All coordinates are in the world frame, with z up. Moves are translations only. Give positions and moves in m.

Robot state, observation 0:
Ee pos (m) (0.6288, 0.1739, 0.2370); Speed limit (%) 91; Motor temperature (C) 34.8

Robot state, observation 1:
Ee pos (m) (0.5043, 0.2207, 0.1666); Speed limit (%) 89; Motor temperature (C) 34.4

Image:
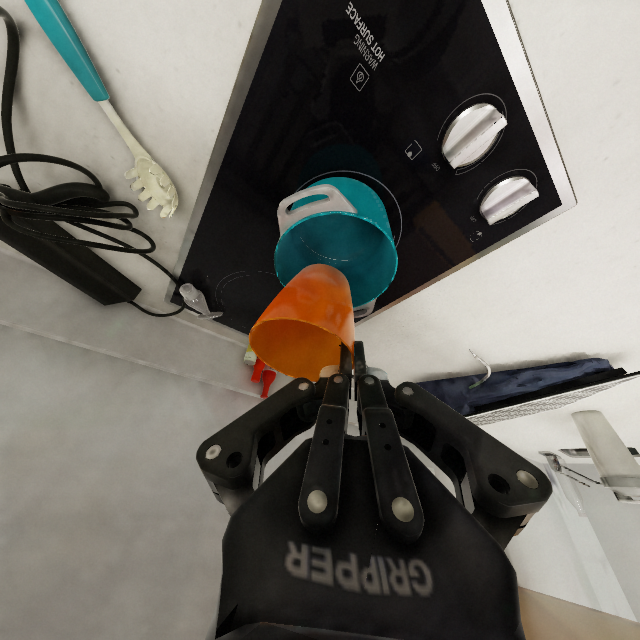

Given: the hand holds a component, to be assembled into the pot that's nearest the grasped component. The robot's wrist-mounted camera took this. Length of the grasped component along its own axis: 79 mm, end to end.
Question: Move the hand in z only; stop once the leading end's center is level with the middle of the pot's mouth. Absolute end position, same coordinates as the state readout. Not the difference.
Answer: (0.5043, 0.2207, 0.1563)
